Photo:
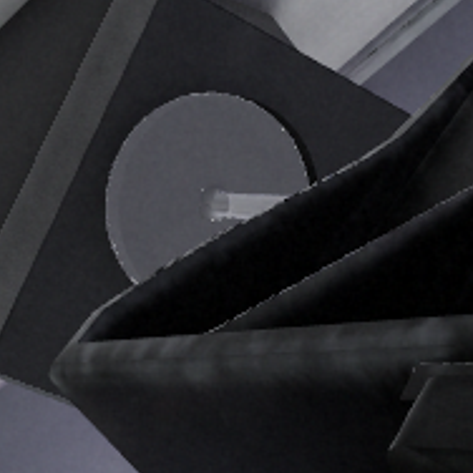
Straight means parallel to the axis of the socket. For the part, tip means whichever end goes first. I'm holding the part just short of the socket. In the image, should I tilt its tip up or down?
Up
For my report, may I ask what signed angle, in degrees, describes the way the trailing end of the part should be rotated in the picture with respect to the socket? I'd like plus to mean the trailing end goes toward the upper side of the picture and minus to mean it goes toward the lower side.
-3°
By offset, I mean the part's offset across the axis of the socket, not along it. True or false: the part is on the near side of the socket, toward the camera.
True
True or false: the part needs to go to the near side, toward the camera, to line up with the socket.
False
